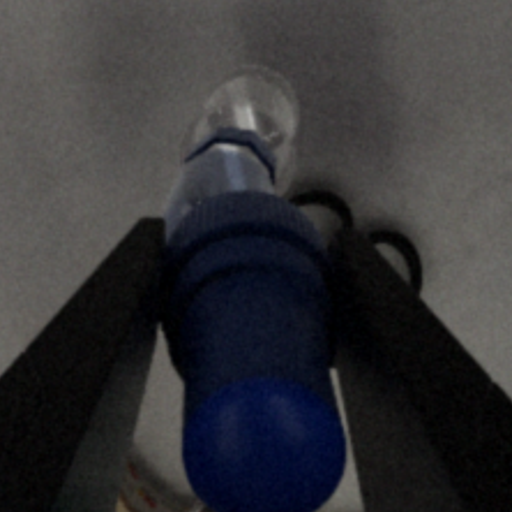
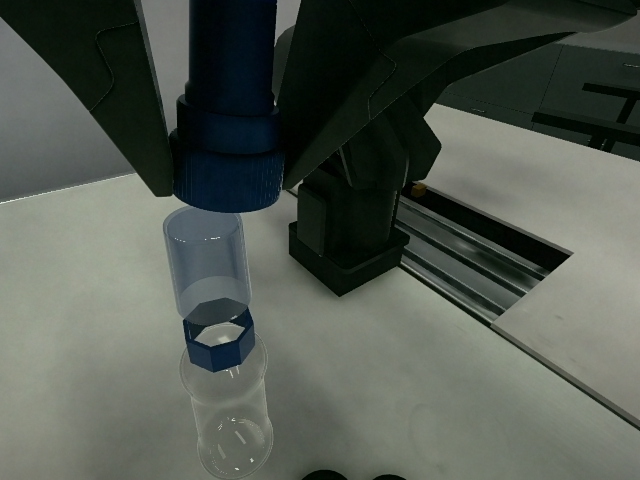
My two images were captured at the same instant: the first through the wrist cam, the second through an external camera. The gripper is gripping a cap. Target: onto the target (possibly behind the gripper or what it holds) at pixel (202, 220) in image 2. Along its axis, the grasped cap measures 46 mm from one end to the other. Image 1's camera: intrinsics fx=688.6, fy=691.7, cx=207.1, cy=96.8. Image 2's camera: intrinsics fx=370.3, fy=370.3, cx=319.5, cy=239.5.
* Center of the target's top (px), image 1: (206, 252)
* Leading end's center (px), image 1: (245, 268)
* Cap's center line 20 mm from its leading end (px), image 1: (251, 332)
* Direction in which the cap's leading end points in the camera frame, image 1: [0.01, -0.20, 0.98]
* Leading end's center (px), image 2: (227, 188)
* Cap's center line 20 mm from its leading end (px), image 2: (230, 111)
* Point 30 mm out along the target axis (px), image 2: (185, 103)
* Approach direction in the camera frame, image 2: [-0.05, 0.82, 0.57]
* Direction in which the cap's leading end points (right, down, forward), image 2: [-0.16, 0.84, 0.51]
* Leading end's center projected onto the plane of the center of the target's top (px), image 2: (229, 212)
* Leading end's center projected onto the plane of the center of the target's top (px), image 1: (248, 250)
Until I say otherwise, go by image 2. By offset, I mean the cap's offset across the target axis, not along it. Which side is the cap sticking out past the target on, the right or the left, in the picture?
right
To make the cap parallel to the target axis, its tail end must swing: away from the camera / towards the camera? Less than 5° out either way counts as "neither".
neither
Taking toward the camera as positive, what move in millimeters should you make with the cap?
2.3 mm
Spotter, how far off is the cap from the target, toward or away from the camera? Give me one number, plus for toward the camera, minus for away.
-2.3 mm
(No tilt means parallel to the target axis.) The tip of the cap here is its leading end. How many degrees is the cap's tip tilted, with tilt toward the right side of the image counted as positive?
-7°
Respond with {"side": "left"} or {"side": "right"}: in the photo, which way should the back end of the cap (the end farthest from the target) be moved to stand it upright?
{"side": "left"}
